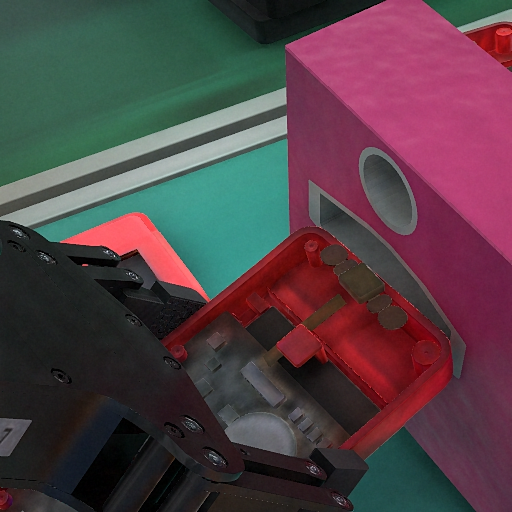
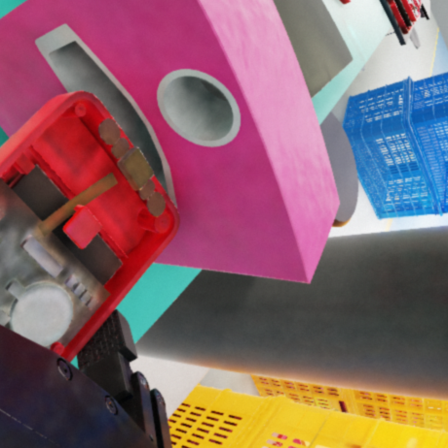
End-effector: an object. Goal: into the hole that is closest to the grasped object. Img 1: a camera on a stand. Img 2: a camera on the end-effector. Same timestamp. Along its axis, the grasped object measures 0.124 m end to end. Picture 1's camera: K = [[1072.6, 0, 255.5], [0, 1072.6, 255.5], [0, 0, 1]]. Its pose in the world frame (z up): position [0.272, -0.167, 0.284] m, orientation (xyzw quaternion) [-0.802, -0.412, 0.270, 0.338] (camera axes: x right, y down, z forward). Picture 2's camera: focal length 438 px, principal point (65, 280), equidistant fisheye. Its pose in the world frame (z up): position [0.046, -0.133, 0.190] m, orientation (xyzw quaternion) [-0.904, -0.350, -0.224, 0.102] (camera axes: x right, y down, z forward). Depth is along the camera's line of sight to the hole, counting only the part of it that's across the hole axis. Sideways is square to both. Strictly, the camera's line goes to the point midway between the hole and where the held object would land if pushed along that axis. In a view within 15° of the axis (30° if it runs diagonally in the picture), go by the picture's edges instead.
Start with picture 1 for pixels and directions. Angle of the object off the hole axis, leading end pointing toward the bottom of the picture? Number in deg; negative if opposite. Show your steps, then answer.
Leading end at (385, 287)
50 mm back along its center line: (250, 401)
If it were straight, that would be at (234, 369)
The difference has a component of 35.6 px toward the bottom of the picture
At about 3.72 px/mm, that's 35.6 / 3.72 = 9.6 mm
Its rear end leans asin(9.6 / 50) = 11° that way, so its leading end points toward the top of the picture
So: -11
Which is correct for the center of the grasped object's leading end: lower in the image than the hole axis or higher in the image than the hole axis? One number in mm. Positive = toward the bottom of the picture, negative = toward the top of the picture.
5.5
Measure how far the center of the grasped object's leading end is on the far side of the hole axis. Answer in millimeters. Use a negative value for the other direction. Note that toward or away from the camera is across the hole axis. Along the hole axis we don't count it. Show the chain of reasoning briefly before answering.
Picture 1: leading end at (385, 287), hole at (381, 267)
Picture 2: leading end at (133, 156), hole at (117, 123)
Let g be the gap along the axis, d the offset away from picture 1's camera, and s the offset downward in picture 1
s ≈ 5.5 mm
In picture 1 it looks 1.7 mm out along the axis: 0.91 g + 0.41 d = 1.7
In picture 2 it looks 11.1 mm across the axis (right is positive): -0.82 d + 0.57 s = 11.1
Solving: g = 6.2 mm, d = -9.7 mm
So: -9.7
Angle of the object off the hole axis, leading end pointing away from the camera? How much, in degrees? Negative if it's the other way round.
-7
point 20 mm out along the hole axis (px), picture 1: (325, 297)
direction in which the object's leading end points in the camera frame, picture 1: [0.76, -0.62, 0.21]
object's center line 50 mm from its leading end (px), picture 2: (31, 272)
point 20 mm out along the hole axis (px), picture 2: (83, 159)
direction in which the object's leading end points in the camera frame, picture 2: [0.64, -0.76, 0.12]
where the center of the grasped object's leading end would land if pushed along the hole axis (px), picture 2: (143, 145)
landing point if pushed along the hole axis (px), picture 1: (402, 277)
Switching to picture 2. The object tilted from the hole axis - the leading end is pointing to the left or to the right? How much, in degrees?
0°
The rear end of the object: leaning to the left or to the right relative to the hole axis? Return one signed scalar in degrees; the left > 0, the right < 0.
0
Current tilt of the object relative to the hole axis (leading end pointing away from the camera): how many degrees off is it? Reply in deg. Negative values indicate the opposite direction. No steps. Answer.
-13
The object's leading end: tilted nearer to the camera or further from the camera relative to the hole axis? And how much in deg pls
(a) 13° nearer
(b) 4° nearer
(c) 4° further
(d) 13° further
a
